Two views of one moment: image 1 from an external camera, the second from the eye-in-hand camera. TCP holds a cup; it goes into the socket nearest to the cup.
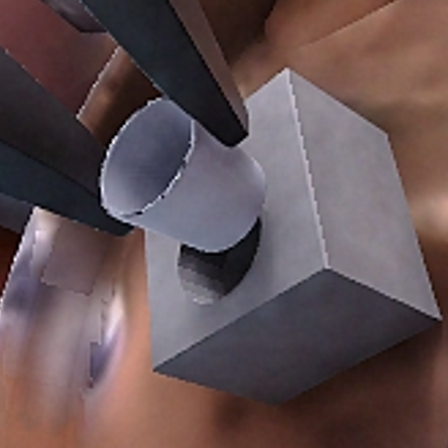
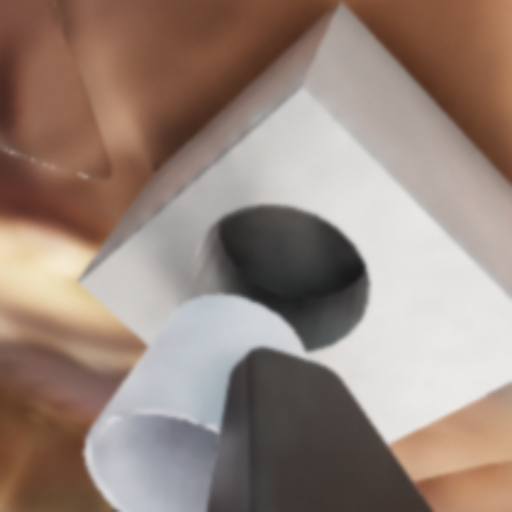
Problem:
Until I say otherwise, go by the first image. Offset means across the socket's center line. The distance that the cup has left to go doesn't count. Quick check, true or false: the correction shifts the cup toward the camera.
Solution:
False
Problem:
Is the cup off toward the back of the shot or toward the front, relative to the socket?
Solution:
Toward the front
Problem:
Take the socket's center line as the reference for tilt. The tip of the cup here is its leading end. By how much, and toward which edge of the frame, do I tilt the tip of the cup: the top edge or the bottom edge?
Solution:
4.2° toward the top edge
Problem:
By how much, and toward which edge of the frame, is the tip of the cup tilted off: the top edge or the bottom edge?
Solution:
4.2° toward the bottom edge
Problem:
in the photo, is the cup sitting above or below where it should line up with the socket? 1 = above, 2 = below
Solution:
1
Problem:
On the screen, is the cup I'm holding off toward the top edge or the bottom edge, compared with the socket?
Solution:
top
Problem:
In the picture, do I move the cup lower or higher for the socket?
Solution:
Move it lower in the picture.
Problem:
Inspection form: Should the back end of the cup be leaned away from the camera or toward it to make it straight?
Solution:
The back end should be leaned 2.6° away from the camera.
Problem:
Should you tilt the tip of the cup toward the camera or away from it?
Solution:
toward
